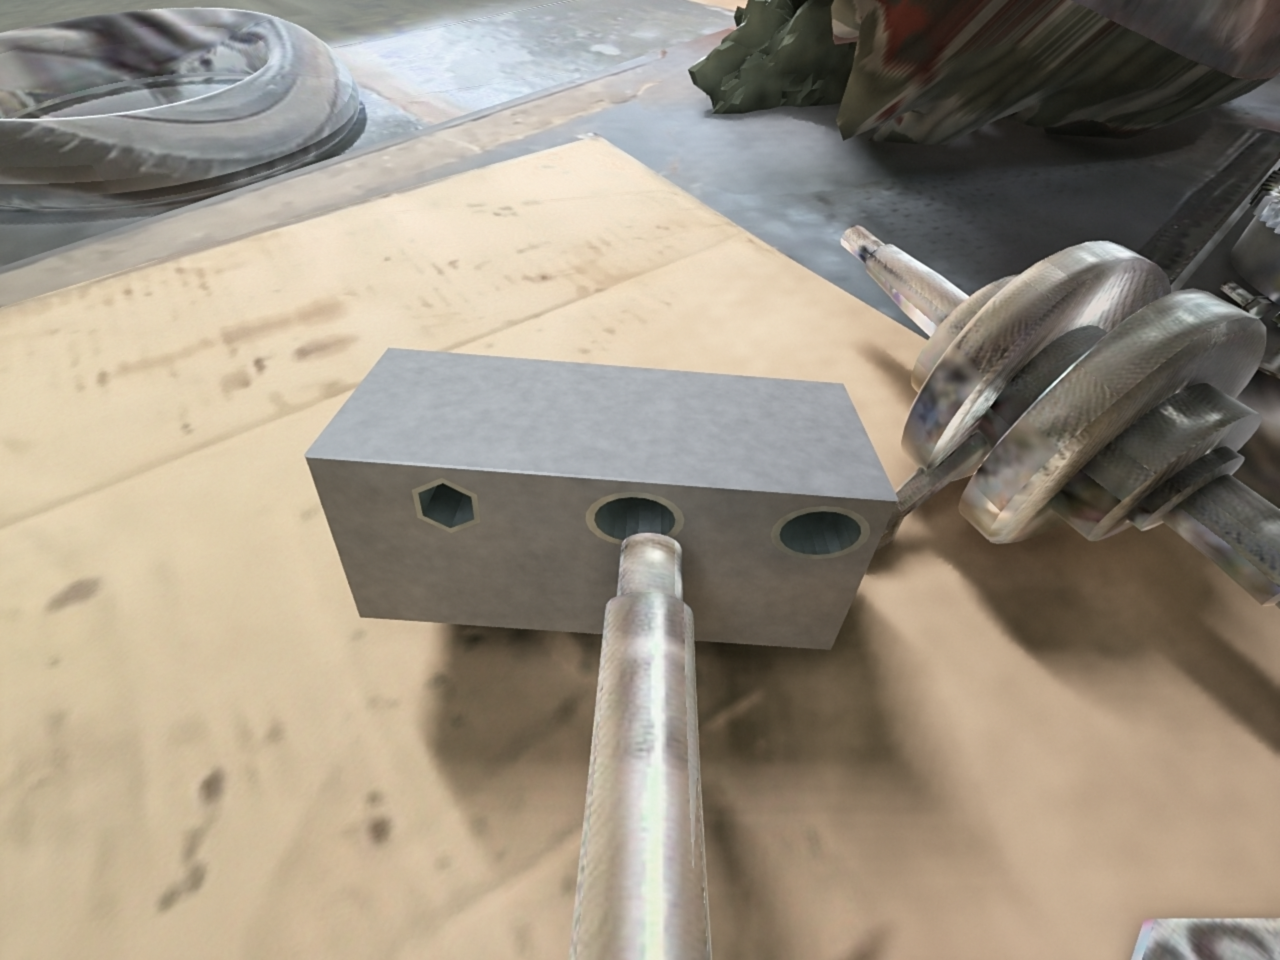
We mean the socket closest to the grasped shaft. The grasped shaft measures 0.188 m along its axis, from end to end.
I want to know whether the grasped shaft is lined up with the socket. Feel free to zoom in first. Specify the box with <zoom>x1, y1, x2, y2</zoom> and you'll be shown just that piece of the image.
<zoom>390, 320, 860, 790</zoom>
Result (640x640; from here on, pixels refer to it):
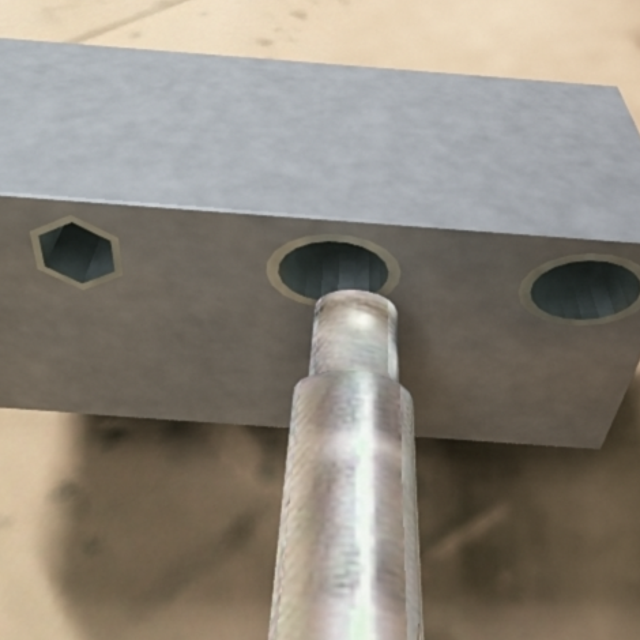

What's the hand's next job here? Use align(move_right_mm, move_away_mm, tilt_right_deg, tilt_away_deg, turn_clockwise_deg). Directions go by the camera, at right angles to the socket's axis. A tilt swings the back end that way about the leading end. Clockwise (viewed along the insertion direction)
align(-3.7, -2.2, 1, -2, 0)

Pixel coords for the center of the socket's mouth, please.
(333, 272)

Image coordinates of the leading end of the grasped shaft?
(355, 309)

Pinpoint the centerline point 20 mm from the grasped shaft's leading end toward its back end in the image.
(352, 420)

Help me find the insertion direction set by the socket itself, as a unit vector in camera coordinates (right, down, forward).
[0.03, -0.62, 0.78]

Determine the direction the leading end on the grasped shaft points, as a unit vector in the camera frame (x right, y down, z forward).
[0.04, -0.65, 0.76]

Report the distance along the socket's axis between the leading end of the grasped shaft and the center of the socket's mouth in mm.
5.8 mm

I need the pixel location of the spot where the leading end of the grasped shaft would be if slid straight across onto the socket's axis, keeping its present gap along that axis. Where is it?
(331, 298)

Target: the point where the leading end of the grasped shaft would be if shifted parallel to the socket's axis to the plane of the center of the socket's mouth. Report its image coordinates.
(356, 283)

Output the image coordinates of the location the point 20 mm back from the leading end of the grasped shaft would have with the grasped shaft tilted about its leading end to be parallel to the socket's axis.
(353, 417)

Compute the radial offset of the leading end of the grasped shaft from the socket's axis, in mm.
4.3
